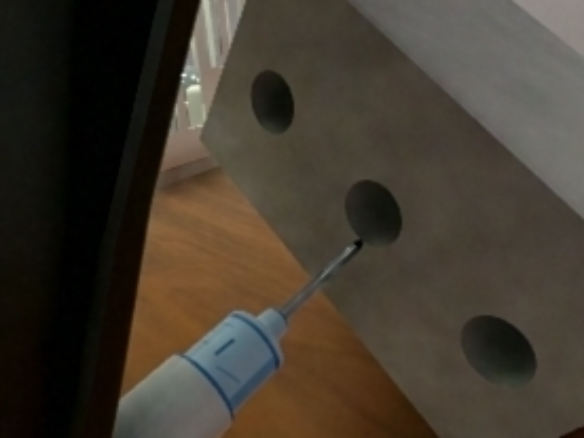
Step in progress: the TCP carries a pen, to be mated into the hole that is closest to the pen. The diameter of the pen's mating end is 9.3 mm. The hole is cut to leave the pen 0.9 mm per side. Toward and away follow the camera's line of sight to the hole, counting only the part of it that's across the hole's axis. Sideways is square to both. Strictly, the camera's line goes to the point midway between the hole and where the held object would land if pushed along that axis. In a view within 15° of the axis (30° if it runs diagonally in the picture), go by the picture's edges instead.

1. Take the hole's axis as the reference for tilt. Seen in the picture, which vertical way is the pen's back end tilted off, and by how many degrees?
Down, 11°
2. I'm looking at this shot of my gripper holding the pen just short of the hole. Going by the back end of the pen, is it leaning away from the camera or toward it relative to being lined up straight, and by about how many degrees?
Away from the camera, 6°
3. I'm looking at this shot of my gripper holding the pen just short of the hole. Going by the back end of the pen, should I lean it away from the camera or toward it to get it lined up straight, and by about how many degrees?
Toward the camera, 6°
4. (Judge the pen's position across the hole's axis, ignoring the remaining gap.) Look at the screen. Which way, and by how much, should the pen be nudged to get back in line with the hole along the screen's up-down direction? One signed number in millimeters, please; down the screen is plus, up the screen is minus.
-3 mm
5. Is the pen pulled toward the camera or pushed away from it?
pushed
